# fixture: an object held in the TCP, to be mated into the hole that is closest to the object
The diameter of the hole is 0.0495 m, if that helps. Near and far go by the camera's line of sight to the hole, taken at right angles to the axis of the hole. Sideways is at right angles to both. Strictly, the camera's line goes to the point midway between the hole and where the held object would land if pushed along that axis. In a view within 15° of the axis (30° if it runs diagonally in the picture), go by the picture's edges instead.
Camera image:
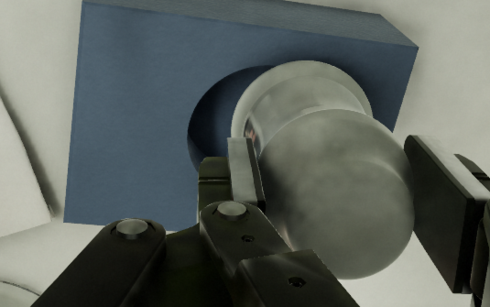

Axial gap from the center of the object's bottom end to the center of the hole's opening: 7.9 mm
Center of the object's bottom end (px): (301, 129)
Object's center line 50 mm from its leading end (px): (334, 191)
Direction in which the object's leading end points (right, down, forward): [-0.04, -0.29, 0.96]
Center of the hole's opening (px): (262, 136)
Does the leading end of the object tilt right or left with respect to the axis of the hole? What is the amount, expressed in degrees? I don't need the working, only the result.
0 deg
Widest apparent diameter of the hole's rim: 151 px
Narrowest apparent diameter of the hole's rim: 133 px
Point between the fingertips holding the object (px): (325, 172)
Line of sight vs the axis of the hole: 28 deg
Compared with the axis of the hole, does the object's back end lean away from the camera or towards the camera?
Towards
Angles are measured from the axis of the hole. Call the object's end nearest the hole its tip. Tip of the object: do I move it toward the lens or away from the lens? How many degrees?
Toward the lens, 9°
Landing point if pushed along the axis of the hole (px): (296, 119)
